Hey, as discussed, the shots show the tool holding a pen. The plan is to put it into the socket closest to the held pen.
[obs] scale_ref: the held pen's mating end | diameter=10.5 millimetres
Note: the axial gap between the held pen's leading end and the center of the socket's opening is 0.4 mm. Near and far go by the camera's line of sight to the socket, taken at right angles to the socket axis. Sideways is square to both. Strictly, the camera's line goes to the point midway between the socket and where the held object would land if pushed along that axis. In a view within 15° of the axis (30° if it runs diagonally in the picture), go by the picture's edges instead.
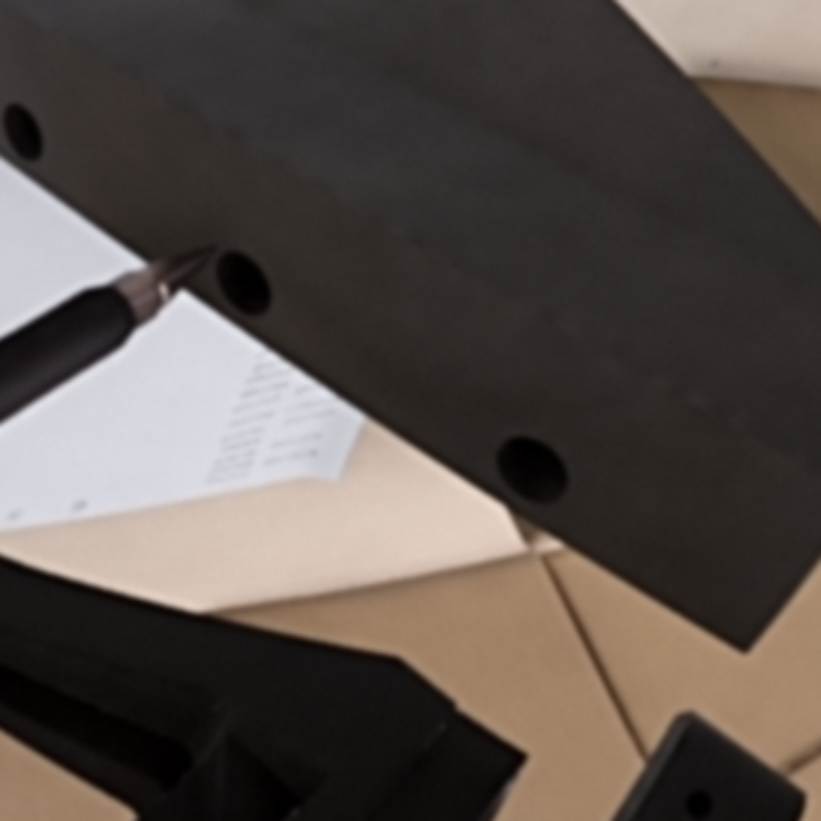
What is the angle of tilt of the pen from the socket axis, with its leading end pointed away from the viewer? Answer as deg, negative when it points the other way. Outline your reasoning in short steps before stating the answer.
If it were straight, the pen would be seen about 52° from end-on
It's seen about 51° from end-on
Its back end leans 52 - 51 = 1° toward the viewer, so its leading end points away from the viewer
So: +1

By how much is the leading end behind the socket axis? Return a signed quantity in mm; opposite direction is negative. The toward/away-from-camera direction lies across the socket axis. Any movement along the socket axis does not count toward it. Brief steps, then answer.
Leading end at (215, 247), socket at (243, 284)
Gap along the axis ≈ 0.4 mm
Pushed straight in, it lands at (217, 246)
Its miss has a component of 1.3 px away from the viewer
Scale that way ≈ 3.93 px/mm
Offset = 1.3 / 3.93 = 0.3 mm
So: +0.3
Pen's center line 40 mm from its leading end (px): (23, 367)
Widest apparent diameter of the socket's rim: 74 px
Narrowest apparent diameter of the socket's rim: 46 px
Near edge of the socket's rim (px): (263, 271)
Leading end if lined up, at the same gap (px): (241, 285)
